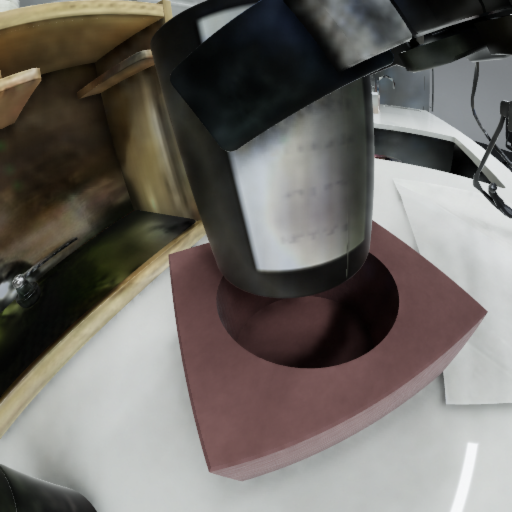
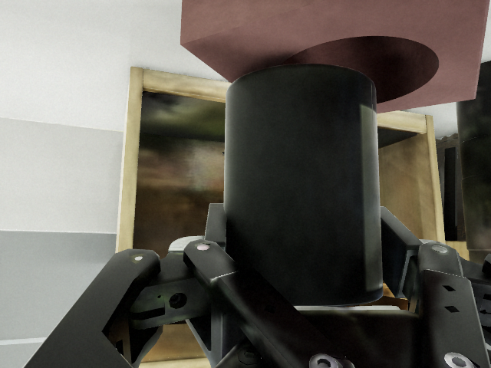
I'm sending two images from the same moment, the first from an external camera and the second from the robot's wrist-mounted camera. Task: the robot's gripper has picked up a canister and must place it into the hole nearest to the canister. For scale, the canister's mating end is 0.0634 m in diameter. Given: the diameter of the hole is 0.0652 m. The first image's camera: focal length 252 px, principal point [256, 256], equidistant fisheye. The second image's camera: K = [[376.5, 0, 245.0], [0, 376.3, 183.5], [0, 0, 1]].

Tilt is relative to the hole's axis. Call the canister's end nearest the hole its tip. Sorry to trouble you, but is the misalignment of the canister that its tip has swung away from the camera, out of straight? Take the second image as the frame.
No

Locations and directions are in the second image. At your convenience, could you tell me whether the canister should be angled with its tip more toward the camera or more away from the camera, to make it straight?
Away

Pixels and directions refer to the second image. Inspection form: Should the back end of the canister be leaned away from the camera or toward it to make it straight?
The back end should be leaned 4° toward the camera.

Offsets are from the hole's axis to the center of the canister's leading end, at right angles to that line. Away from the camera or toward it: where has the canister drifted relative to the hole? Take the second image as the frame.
Away from it

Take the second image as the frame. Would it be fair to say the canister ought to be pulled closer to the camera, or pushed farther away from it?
pulled

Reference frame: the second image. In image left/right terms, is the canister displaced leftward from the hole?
Yes

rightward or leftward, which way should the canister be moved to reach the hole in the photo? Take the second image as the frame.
rightward

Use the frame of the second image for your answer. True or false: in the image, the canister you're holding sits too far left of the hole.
True
